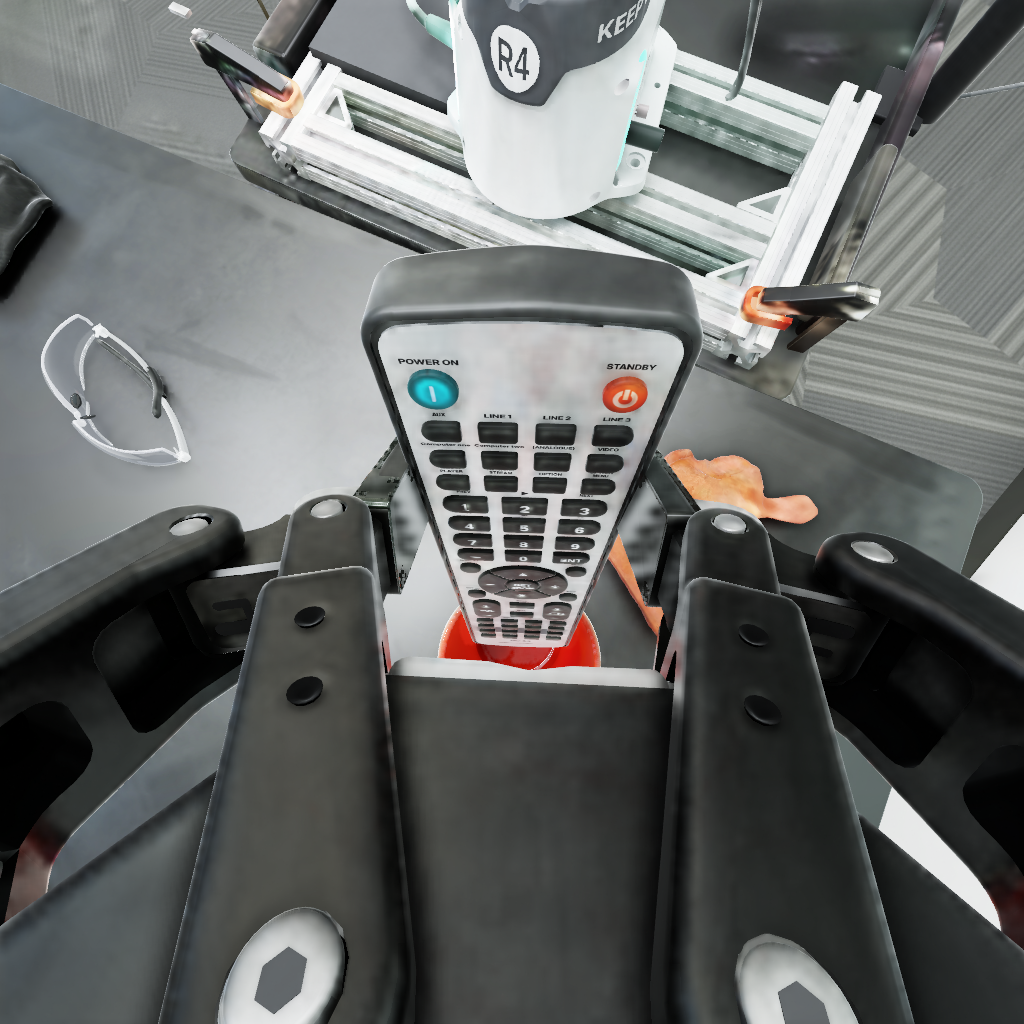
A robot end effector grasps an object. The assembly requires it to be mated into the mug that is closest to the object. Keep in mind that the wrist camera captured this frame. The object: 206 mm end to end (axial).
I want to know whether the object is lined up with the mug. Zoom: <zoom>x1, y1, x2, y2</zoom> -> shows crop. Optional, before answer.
<zoom>160, 390, 790, 1020</zoom>
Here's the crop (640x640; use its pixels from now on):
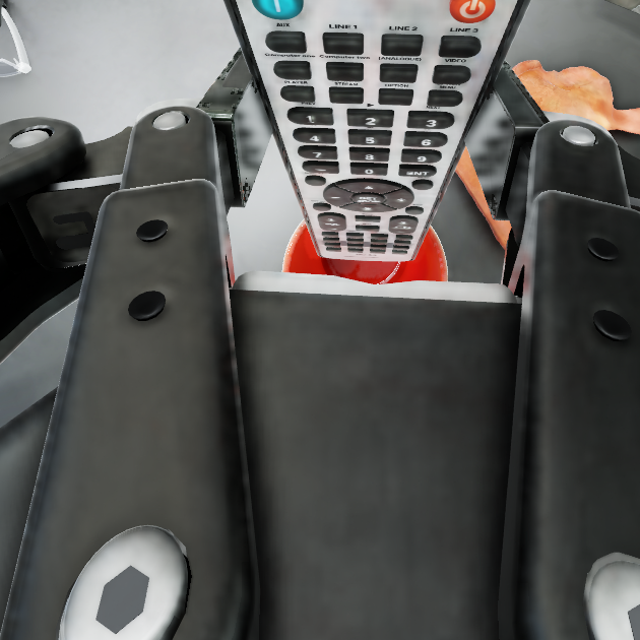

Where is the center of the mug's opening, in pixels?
x=364, y=275

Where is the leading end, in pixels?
x=366, y=243

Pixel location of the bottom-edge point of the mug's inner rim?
x=364, y=357

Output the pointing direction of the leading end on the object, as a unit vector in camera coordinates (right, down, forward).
[0.01, 0.48, 0.88]

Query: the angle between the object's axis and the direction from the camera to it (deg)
14 deg

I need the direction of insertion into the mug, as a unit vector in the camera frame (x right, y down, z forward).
[0.01, 0.13, 0.99]

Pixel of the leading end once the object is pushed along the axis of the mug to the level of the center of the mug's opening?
x=366, y=241

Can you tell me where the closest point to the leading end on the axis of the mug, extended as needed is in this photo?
x=364, y=278

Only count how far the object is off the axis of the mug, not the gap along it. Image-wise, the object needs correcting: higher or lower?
Lower

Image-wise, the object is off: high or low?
High

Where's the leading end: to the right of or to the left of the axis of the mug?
right

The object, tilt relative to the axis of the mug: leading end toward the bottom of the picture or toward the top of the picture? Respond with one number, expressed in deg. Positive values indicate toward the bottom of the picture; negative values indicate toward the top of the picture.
21

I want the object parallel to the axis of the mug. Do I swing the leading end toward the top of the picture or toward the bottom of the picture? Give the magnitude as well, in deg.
up, 21 deg
